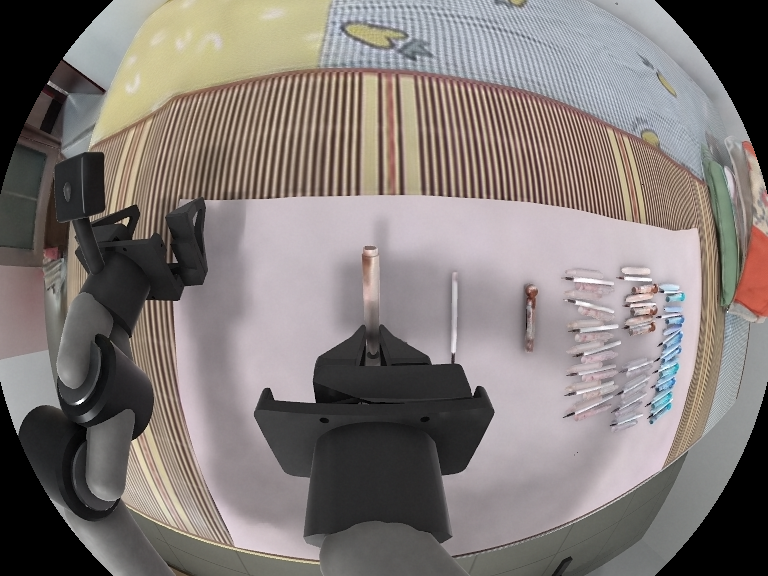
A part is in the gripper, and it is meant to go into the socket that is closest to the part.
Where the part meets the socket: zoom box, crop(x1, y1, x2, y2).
crop(320, 290, 420, 390)
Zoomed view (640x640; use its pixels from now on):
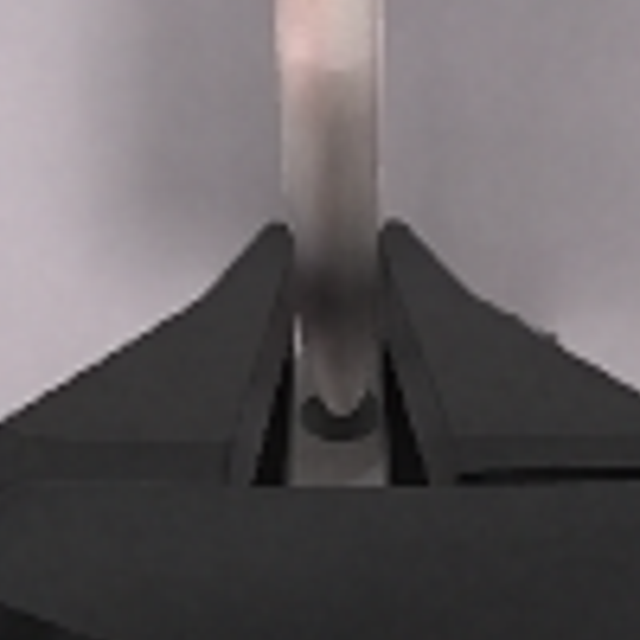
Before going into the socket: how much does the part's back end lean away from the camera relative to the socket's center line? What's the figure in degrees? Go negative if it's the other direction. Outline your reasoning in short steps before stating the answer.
Leading end at [340, 406]
50 mm back along its center line: [330, 51]
If it were straight, that would be at [329, 44]
The difference has a component of 7.2 px towards the camera
At about 4.37 px/mm, that's 7.2 / 4.37 = 1.6 mm
Its back end leans asin(1.6 / 50) = 2° that way, so its leading end points away from the camera
Answer: -2
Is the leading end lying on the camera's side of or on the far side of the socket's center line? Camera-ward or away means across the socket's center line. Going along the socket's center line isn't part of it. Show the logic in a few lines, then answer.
Leading end at [340, 406], socket at [341, 414]
Gap along the axis ≈ 3.5 mm
Pushed straight in, it lands at [341, 428]
Its miss has a component of 14.2 px towards the camera
Scale that way ≈ 5.15 px/mm
Offset = 14.2 / 5.15 = 2.8 mm
Answer: Camera's side
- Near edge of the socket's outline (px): [342, 442]
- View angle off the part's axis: 49°
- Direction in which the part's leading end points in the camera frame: [0.00, 0.89, 0.46]
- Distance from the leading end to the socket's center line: 2.8 mm
